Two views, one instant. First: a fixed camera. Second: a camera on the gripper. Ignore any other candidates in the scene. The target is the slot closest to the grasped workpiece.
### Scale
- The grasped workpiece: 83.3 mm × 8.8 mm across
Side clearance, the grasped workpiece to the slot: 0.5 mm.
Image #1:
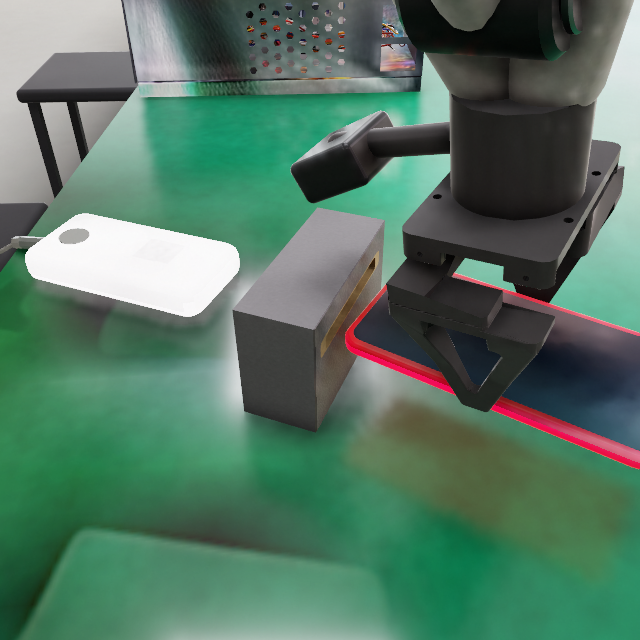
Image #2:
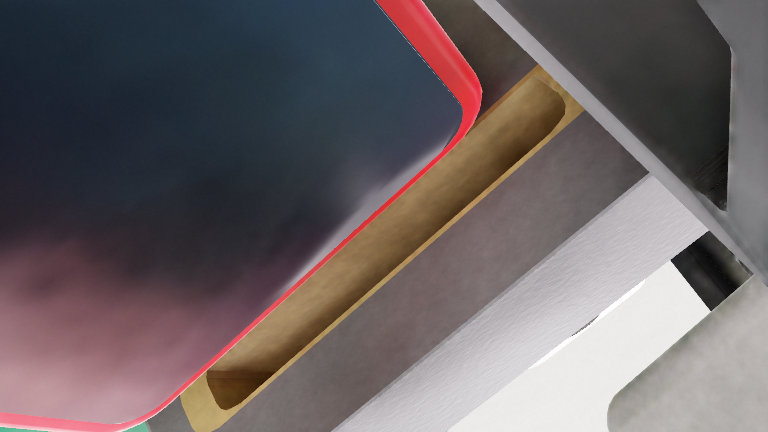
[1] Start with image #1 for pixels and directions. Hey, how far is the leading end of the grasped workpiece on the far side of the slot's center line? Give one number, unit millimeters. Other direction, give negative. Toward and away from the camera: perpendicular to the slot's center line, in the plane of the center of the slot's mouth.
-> 6.3

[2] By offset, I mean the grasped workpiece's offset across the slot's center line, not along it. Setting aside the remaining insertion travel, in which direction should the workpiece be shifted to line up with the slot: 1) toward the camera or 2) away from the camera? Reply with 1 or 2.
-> 1

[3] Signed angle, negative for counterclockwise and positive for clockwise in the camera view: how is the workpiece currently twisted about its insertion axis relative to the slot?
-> -6°

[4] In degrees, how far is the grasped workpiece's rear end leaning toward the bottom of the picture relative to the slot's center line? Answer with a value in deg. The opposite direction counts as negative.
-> 7

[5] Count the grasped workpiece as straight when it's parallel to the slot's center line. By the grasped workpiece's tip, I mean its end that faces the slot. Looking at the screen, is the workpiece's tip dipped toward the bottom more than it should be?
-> No

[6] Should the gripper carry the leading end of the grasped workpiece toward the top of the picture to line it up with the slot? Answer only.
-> No

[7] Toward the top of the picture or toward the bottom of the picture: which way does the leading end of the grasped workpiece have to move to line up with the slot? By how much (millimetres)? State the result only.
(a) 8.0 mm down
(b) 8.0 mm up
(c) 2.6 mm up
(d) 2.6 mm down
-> d

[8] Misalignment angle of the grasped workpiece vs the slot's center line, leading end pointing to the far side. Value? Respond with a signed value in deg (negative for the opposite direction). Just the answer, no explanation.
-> 8

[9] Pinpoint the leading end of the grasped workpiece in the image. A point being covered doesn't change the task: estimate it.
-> [374, 299]

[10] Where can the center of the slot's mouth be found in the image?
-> [352, 299]

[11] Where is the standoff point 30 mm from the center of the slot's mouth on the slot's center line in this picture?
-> [402, 310]

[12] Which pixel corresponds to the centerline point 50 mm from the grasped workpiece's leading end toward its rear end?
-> [454, 328]

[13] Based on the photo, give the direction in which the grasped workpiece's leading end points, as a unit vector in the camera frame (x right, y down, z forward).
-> [-0.84, -0.33, 0.42]

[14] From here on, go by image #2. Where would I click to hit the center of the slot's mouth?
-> [369, 256]

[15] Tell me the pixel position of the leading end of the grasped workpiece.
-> [298, 264]

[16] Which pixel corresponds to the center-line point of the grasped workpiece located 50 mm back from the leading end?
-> [92, 165]

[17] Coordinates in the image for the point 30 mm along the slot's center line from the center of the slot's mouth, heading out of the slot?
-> [257, 231]

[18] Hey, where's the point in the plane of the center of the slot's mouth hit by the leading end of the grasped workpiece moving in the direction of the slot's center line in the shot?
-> [338, 271]

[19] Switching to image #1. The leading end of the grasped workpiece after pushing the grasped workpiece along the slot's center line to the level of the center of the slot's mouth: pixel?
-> [356, 295]

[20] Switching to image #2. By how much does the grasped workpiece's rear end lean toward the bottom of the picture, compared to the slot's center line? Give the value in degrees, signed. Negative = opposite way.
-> -8

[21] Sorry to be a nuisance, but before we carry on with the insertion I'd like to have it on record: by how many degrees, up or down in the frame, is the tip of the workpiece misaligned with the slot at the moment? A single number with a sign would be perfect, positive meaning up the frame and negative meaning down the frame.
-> -8°
